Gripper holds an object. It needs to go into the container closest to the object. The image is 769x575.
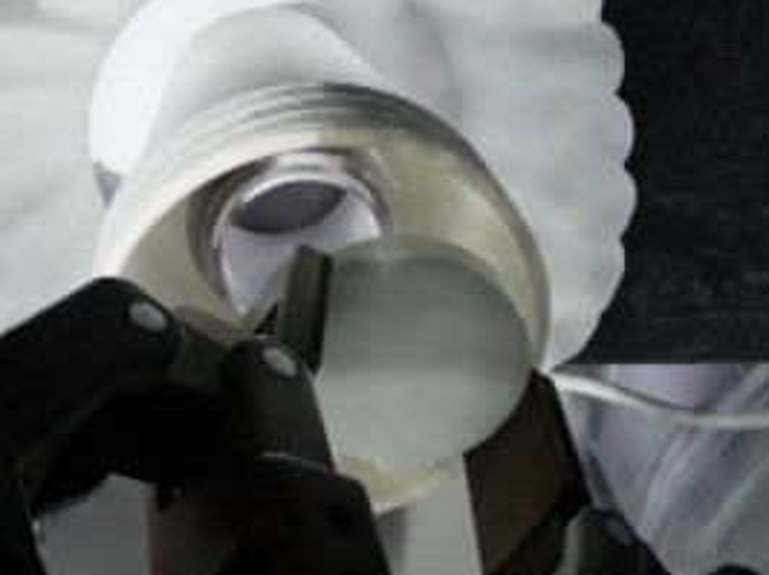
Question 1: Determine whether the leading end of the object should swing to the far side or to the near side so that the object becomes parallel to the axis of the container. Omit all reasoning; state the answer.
near side
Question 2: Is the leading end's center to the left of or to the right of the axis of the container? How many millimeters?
right, 13.4 mm
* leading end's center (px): [402, 343]
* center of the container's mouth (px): [325, 351]
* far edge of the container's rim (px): [379, 501]
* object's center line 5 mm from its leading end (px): [403, 360]
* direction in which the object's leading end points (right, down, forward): [-0.02, -0.50, 0.87]
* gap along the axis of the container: 6.6 mm
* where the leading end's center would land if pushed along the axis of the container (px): [394, 323]
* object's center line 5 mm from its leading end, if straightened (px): [409, 360]
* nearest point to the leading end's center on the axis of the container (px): [331, 373]
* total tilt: 12 degrees
